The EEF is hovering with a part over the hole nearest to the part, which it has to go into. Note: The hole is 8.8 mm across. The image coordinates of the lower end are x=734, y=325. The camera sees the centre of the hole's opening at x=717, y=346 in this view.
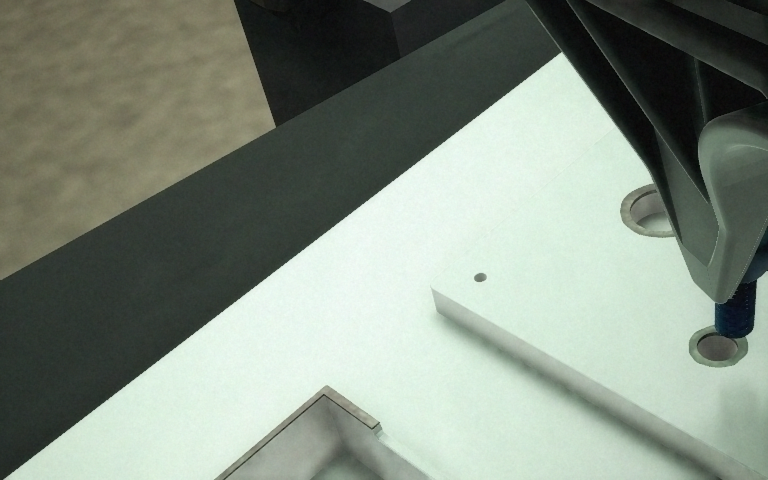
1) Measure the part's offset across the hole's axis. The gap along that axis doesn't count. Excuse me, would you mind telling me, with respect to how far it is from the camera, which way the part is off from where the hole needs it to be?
Too near the camera
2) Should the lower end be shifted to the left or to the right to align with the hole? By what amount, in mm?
left, 3.6 mm
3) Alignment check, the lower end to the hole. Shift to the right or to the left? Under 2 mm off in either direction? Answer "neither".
left
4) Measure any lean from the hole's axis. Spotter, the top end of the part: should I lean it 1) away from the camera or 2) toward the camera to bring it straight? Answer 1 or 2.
1
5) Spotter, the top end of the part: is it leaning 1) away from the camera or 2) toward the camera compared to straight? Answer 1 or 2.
2
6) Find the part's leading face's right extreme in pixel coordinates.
x=754, y=325
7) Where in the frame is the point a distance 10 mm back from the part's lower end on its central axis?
x=735, y=294
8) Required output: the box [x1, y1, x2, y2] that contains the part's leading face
[714, 310, 754, 339]
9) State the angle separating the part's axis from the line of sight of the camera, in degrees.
39°
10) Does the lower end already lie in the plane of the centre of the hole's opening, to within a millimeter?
no
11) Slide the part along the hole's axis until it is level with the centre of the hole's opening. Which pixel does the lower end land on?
x=734, y=369
